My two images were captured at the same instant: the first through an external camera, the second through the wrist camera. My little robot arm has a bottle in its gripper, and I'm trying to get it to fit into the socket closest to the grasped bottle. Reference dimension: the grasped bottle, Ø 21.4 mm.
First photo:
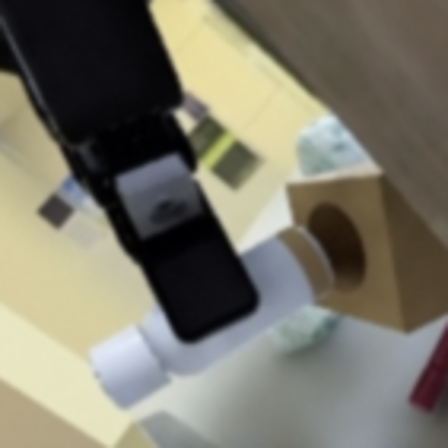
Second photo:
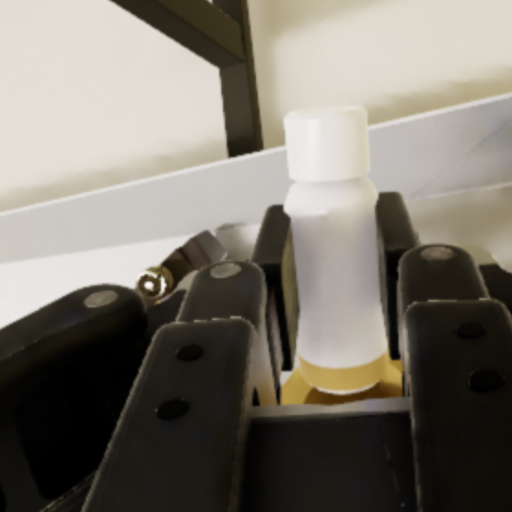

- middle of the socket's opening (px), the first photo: (334, 248)
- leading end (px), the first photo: (313, 256)
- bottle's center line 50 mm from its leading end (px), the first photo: (152, 353)
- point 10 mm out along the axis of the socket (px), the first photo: (305, 259)
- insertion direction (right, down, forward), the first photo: [0.85, -0.30, 0.43]
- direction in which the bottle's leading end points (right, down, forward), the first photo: [0.84, -0.50, 0.23]
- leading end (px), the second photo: (344, 373)
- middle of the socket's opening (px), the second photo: (353, 395)
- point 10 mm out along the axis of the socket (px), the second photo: (340, 364)
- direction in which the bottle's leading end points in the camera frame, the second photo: [0.08, 0.95, 0.31]
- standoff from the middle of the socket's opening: 7.0 mm
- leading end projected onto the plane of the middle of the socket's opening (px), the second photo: (353, 395)
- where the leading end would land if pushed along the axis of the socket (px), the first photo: (333, 249)
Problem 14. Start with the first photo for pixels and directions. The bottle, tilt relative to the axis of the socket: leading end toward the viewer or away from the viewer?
toward
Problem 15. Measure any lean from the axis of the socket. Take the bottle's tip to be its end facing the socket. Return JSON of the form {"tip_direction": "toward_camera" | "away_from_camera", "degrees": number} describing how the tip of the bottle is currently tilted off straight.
{"tip_direction": "toward_camera", "degrees": 12}
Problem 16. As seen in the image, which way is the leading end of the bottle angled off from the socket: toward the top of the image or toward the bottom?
top
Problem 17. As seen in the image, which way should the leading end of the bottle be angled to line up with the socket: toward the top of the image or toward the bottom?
bottom
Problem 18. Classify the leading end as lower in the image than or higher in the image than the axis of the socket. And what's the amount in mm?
lower, 0.1 mm
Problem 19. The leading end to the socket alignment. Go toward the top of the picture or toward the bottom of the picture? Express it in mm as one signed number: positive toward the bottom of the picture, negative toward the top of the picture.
-0.1
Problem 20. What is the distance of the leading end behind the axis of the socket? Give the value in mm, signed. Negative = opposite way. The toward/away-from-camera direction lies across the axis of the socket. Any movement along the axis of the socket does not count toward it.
0.2
